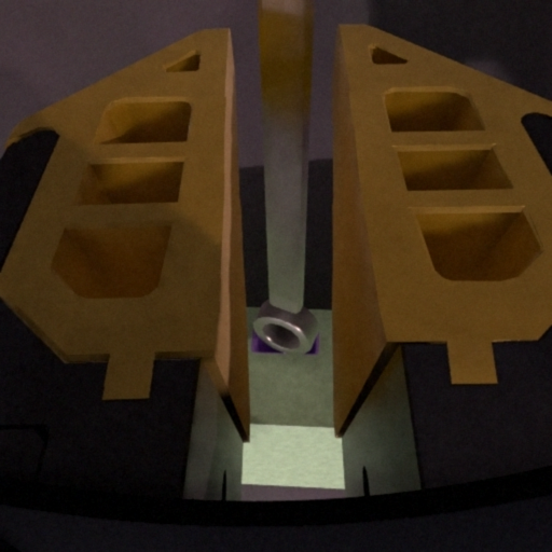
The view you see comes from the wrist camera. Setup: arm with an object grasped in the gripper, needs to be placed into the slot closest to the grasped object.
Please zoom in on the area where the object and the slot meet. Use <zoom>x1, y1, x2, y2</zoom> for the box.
<zoom>160, 180, 430, 450</zoom>
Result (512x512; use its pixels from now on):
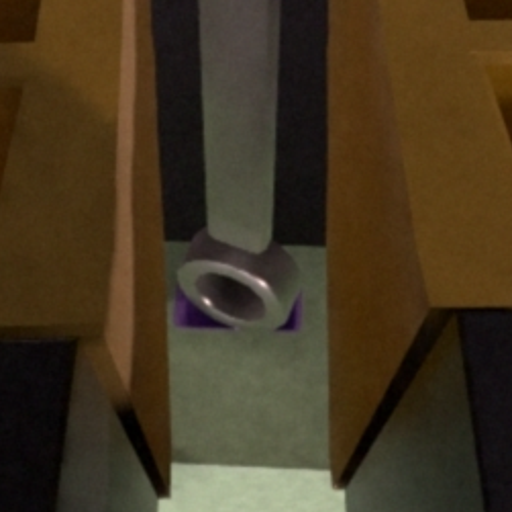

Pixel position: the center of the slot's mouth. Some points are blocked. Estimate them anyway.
(238, 305)

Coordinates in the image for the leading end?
(239, 309)

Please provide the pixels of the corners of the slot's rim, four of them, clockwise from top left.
(181, 280), (297, 284), (296, 330), (177, 326)

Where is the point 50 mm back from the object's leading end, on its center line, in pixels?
(239, 71)

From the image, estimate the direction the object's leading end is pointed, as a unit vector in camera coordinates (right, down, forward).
[0.01, 0.60, 0.80]

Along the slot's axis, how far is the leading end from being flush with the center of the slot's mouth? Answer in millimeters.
1.8 mm

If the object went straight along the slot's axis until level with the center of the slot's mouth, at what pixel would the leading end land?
(239, 315)

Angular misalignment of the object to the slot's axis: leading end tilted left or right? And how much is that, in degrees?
Left, 1 deg

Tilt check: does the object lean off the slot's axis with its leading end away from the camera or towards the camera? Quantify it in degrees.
Away, 1 deg

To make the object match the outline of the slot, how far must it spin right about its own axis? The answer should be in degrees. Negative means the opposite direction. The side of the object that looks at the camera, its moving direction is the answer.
20

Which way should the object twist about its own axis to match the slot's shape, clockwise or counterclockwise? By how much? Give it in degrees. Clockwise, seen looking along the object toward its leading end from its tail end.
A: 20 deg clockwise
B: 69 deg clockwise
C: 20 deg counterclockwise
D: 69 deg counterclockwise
C

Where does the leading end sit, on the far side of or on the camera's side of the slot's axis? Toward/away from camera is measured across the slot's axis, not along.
Camera's side

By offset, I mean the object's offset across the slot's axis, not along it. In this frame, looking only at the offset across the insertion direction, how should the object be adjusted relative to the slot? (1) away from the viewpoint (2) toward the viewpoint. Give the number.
1
